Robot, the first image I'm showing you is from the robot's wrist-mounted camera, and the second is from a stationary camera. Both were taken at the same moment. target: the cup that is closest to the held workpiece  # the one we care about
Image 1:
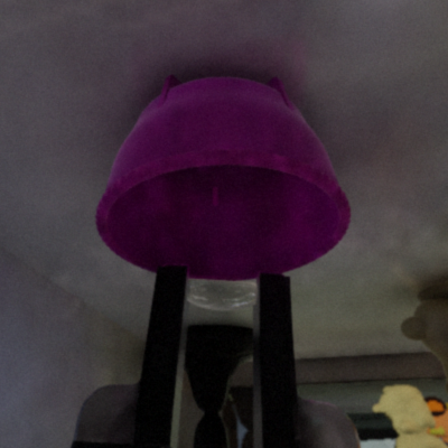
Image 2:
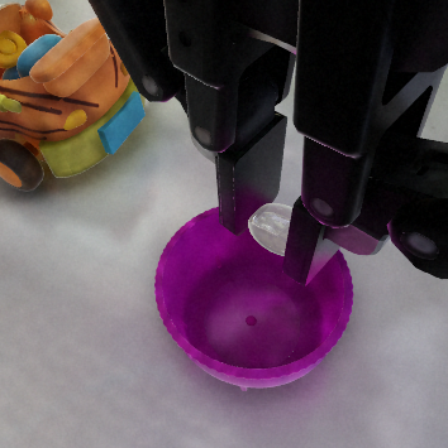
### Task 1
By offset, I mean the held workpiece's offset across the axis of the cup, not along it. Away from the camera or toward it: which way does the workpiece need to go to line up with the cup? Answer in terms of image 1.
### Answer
toward

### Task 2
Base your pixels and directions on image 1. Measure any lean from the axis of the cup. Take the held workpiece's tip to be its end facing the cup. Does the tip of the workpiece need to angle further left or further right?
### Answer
Further left

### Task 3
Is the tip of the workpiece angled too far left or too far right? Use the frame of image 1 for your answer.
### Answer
Too far right

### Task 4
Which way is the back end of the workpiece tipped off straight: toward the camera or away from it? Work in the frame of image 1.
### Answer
The back end is tipped away from the camera.
